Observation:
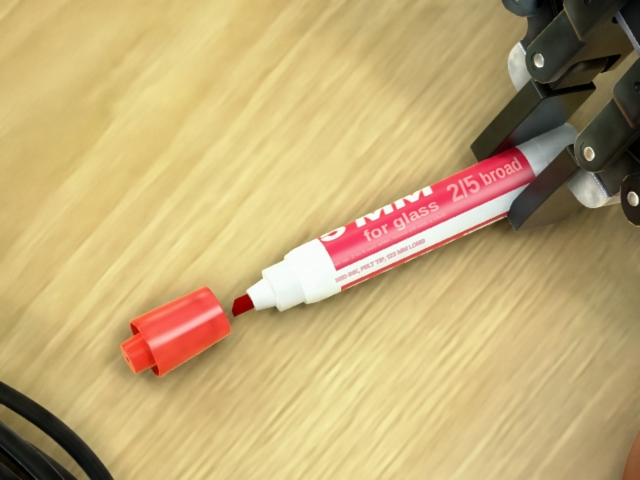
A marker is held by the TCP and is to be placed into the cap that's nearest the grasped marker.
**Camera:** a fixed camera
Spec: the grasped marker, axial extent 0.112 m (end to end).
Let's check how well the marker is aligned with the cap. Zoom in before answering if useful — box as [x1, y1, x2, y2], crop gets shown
[180, 210, 350, 380]
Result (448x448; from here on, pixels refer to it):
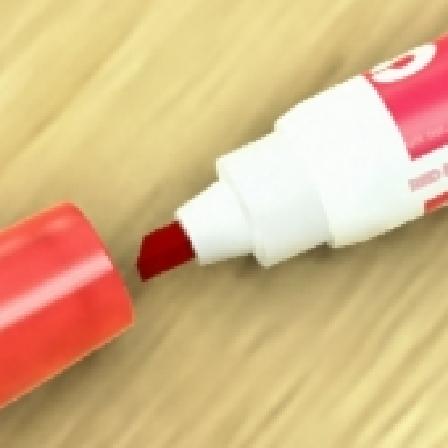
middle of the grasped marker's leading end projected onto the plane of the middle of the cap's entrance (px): (107, 282)
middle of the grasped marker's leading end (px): (134, 267)
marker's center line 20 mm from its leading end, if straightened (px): (295, 179)
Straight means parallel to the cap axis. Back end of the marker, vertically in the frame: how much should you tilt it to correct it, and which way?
4°, up
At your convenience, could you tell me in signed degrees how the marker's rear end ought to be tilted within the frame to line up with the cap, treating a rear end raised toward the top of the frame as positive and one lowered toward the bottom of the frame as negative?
+4°
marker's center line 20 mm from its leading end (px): (303, 190)
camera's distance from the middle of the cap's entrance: 54.5 cm
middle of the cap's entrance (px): (99, 262)
